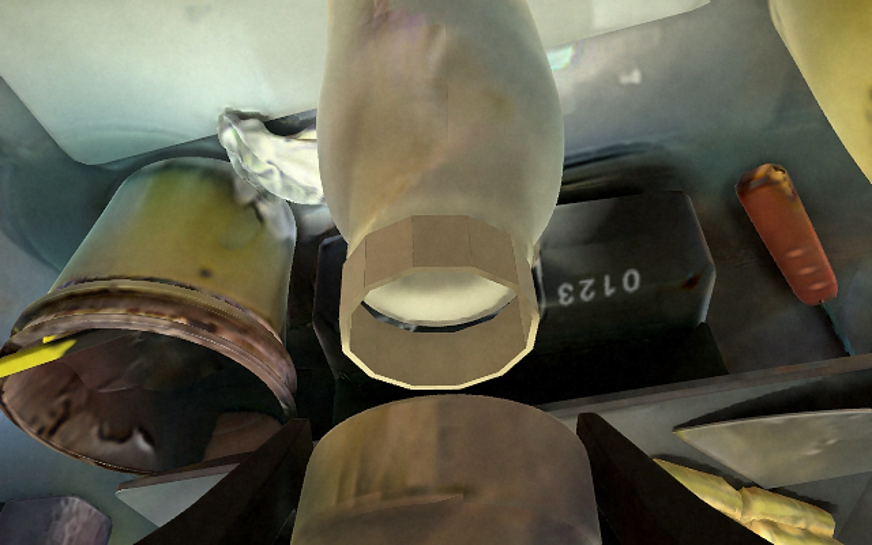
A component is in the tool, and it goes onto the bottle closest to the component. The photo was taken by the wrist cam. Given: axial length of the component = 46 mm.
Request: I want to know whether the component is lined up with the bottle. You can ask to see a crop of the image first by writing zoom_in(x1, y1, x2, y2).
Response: zoom_in(220, 55, 710, 545)
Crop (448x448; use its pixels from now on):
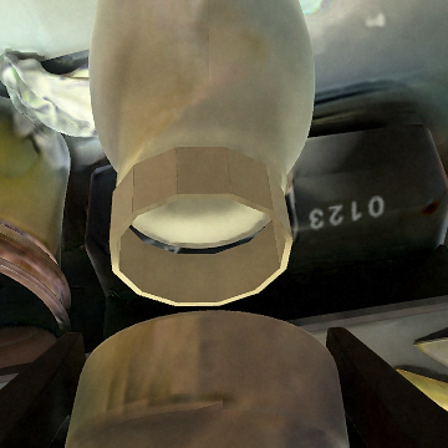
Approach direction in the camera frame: [-0.04, -0.73, 0.69]
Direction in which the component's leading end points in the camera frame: [-0.02, -0.66, 0.75]

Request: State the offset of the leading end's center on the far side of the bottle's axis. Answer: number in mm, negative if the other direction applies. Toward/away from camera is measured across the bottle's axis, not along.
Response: -3.9

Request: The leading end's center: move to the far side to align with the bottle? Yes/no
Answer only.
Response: Yes

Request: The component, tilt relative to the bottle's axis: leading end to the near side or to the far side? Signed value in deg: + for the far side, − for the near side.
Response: 5

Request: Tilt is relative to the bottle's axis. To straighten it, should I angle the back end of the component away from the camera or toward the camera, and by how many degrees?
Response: Away from the camera, 5 degrees
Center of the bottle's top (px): [200, 255]
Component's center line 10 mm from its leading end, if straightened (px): [211, 436]

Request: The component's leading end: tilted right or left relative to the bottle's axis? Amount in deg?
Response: Right, 1°
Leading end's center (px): [208, 379]
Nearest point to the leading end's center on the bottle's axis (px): [208, 389]
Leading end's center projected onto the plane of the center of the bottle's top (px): [200, 244]
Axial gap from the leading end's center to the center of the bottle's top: 30.3 mm
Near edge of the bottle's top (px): [197, 192]
